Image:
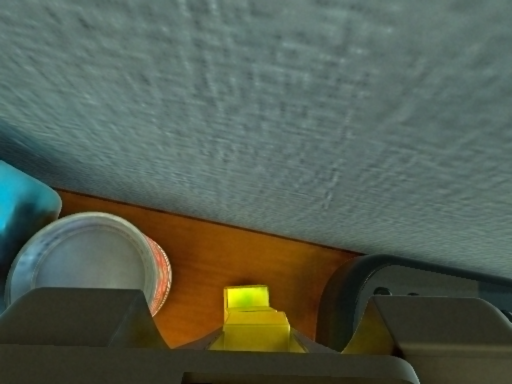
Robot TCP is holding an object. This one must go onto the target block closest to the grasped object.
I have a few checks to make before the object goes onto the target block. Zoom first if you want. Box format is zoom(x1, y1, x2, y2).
zoom(170, 234, 320, 384)
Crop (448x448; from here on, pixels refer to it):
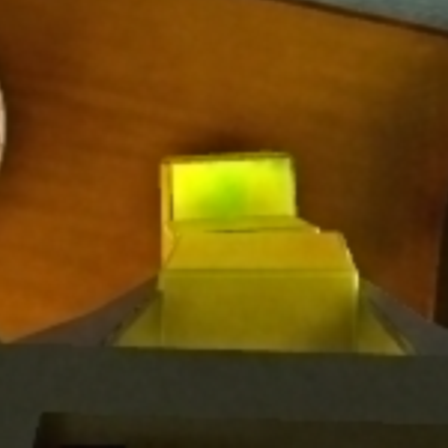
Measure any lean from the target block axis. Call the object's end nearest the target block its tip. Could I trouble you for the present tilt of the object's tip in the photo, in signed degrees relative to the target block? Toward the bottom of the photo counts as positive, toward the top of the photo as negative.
-5°
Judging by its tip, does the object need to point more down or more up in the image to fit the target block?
down
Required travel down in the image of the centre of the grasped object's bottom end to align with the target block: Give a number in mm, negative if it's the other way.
2.3
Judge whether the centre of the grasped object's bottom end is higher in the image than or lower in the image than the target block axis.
Higher
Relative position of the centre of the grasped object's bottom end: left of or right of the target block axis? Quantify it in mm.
Left, 0.4 mm
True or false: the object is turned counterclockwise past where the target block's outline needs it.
False
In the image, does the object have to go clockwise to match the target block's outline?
No.
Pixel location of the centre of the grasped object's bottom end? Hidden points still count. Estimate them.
(261, 317)
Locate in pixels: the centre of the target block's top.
(250, 316)
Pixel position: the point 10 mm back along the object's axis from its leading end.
(260, 334)
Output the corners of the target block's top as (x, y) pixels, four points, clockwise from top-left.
(171, 233), (319, 223), (331, 399), (176, 415)
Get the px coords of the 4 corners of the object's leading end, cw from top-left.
(177, 230), (344, 230), (347, 407), (174, 406)
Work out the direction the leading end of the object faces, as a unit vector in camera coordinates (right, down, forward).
[0.01, 0.19, 0.98]
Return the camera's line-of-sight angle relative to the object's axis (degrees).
15°
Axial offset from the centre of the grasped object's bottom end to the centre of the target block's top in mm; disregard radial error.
Hard to tell when looking along the axis: roughly 11 to 32 mm. A look from the side would help.
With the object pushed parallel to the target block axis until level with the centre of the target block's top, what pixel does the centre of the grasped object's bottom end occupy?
(248, 302)
